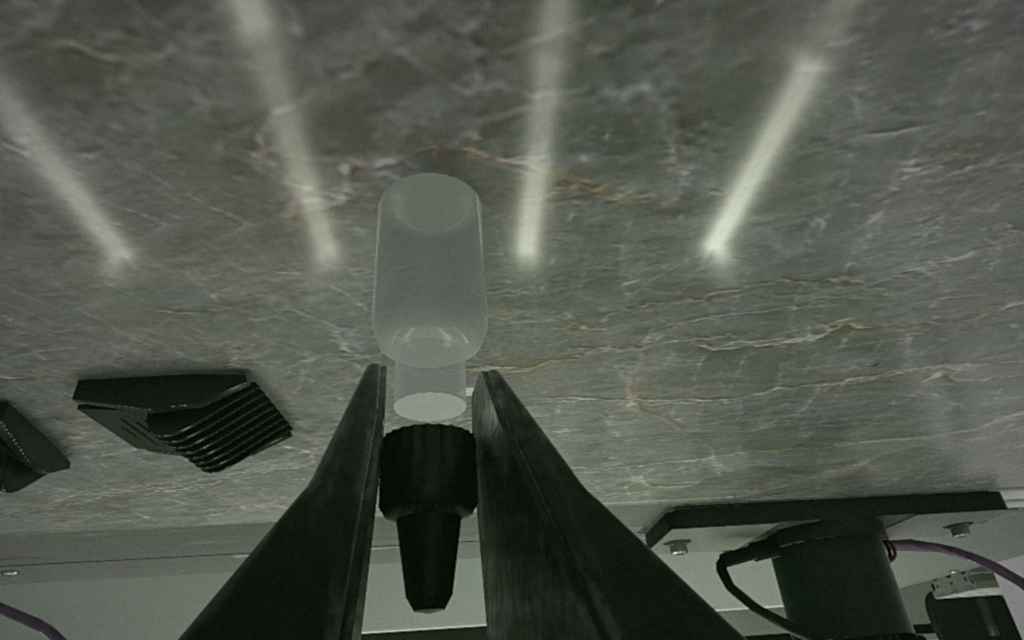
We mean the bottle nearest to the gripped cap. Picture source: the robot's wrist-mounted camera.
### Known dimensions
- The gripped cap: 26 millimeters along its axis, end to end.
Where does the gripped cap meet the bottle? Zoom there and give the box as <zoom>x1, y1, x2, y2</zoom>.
<zoom>280, 310, 610, 640</zoom>
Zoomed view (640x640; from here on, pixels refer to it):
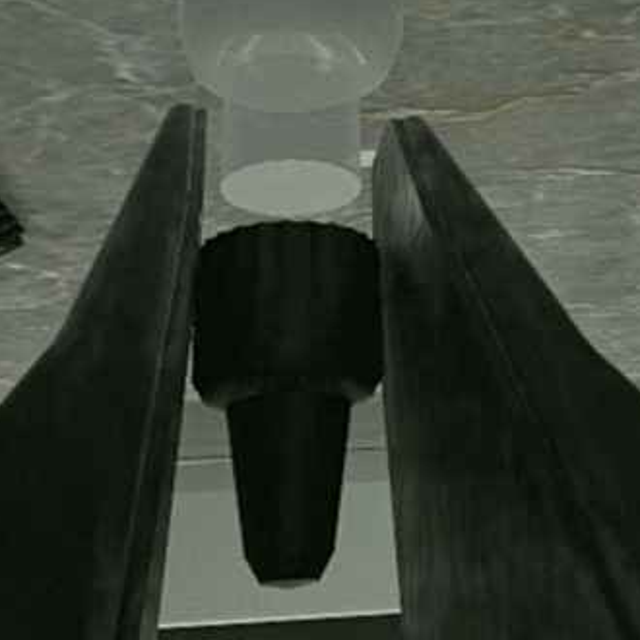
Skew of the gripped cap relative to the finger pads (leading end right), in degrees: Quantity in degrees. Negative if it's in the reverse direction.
-1
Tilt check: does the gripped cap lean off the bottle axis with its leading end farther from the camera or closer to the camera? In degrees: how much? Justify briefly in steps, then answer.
Leading end at (288, 251)
20 mm back along its center line: (289, 504)
If it were straight, that would be at (287, 503)
The difference has a component of 1.1 px farther from the camera
At about 2.4 px/mm, that's 1.1 / 2.4 = 0.5 mm
Its rear end leans asin(0.5 / 20) = 1° that way, so its leading end points closer to the camera
Final answer: Closer, 1 degree
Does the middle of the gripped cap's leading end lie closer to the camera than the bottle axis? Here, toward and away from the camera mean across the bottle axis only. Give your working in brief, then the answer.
Leading end at (288, 251), bottle at (291, 189)
Gap along the axis ≈ 4.3 mm
Pushed straight on, it lands at (288, 204)
Its miss has a component of 15.0 px farther from the camera
Scale that way ≈ 4.66 px/mm
Offset = 15.0 / 4.66 = 3.2 mm
Final answer: No
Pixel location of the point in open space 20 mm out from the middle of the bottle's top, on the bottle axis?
(290, 435)
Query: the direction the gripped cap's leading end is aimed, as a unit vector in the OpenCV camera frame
[-0.07, -0.87, 0.49]
